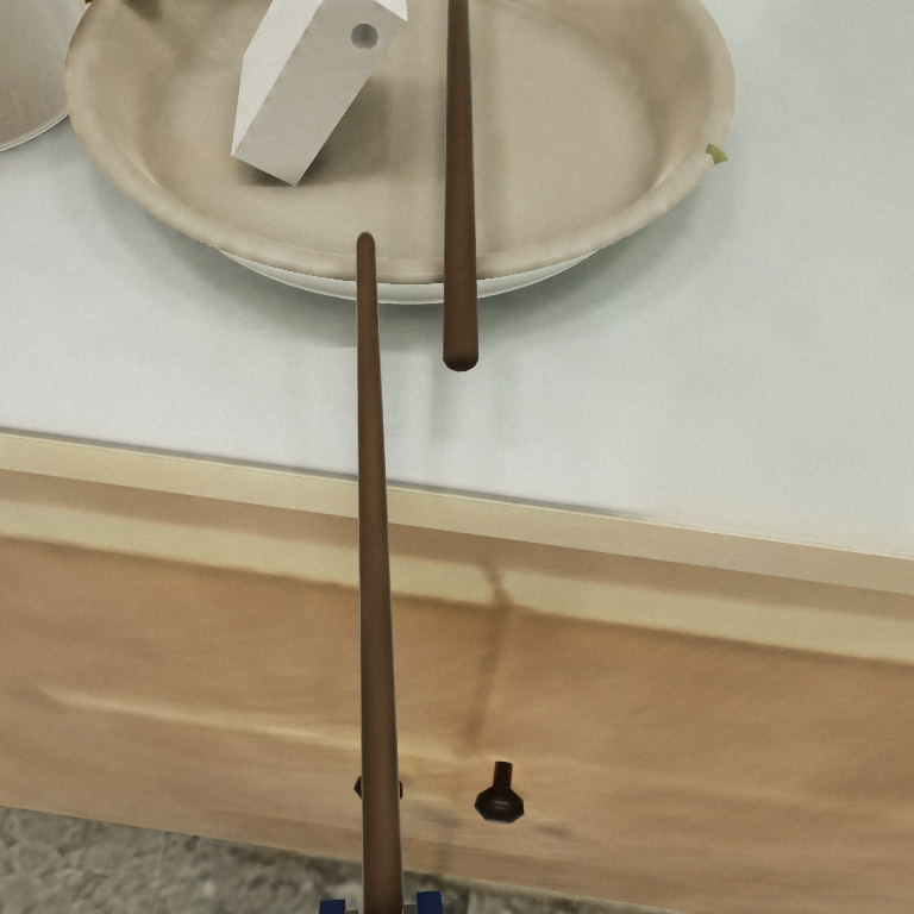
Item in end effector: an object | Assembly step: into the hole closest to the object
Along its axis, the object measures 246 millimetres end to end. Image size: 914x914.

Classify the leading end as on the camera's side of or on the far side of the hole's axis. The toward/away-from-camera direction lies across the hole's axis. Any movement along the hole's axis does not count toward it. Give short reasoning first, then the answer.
Leading end at (365, 235), hole at (364, 37)
Gap along the axis ≈ 67.1 mm
Pushed straight in, it lands at (364, 54)
Its miss has a component of 17.7 px away from the camera
Scale that way ≈ 3.73 px/mm
Offset = 17.7 / 3.73 = 4.7 mm
Final answer: far side
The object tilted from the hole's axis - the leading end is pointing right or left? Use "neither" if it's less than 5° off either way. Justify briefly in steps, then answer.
Leading end at (365, 235)
50 mm back along its center line: (371, 454)
If it were straight, that would be at (367, 426)
The difference has a component of 4.2 px right
At about 5.31 px/mm, that's 4.2 / 5.31 = 0.8 mm
Its back end leans asin(0.8 / 50) = 1° that way, so its leading end points left
Final answer: neither
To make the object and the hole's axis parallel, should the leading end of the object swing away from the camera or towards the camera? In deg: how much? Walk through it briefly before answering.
Leading end at (365, 235)
50 mm back along its center line: (371, 454)
If it were straight, that would be at (367, 426)
The difference has a component of 34.1 px away from the camera
At about 2.94 px/mm, that's 34.1 / 2.94 = 11.6 mm
Its back end leans asin(11.6 / 50) = 13° that way, so its leading end points towards the camera
Final answer: away, 13°
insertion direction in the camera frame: [-0.06, -0.84, 0.54]
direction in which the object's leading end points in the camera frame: [-0.06, -0.94, 0.33]
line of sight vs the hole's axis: 30°
